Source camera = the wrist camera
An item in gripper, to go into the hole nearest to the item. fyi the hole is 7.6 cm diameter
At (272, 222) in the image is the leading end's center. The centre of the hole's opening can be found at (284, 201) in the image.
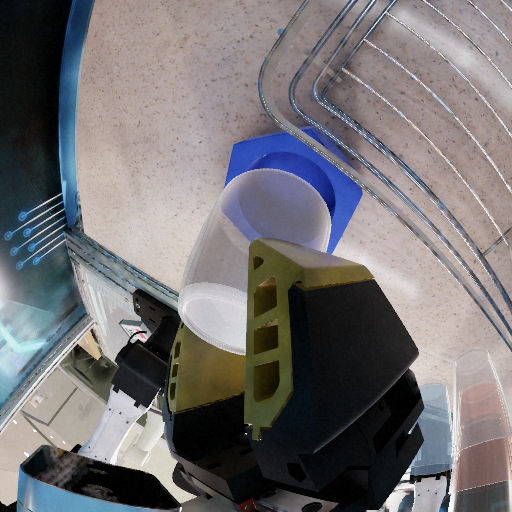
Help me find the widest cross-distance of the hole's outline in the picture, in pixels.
100

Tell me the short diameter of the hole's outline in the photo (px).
90

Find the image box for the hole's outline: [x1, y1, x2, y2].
[238, 151, 335, 244]

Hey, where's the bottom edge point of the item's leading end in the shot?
(272, 263)

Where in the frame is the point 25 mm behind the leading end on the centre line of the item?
(261, 247)

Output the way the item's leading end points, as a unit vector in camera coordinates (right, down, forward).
[0.29, -0.66, 0.70]

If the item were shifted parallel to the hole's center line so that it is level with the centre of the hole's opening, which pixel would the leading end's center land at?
(286, 202)

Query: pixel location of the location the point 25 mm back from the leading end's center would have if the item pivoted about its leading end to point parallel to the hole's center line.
(259, 241)

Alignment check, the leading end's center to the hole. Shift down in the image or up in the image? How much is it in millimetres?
0.6 mm up

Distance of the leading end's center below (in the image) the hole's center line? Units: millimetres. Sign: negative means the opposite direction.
0.6

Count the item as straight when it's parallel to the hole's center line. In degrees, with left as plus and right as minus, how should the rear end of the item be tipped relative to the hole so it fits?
+3°

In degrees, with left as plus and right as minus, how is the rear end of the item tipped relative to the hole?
-3°

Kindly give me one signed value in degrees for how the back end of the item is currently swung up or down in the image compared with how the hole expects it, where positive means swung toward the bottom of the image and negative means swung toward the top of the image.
+8°

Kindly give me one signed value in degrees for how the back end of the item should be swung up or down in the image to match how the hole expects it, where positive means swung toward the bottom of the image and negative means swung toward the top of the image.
-8°
